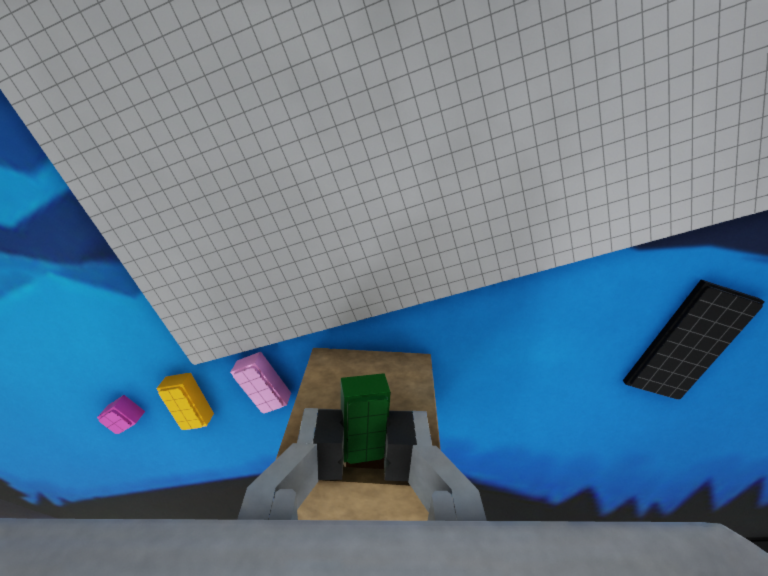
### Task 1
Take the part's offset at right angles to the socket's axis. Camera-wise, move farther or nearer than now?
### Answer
Farther

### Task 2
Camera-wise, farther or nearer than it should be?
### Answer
Nearer

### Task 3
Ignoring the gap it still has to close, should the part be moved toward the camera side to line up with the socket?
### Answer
No

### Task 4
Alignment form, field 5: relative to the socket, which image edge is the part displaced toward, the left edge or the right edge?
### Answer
Left edge

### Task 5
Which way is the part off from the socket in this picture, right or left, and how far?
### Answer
Left, 2 mm

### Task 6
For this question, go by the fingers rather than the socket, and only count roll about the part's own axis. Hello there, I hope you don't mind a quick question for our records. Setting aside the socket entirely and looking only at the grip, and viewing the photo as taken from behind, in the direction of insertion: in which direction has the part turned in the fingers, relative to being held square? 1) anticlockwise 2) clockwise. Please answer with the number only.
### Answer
1

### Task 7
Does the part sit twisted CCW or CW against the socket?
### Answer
It sits twisted 15° CCW.

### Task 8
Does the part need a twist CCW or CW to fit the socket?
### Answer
It needs a 15° twist CW.
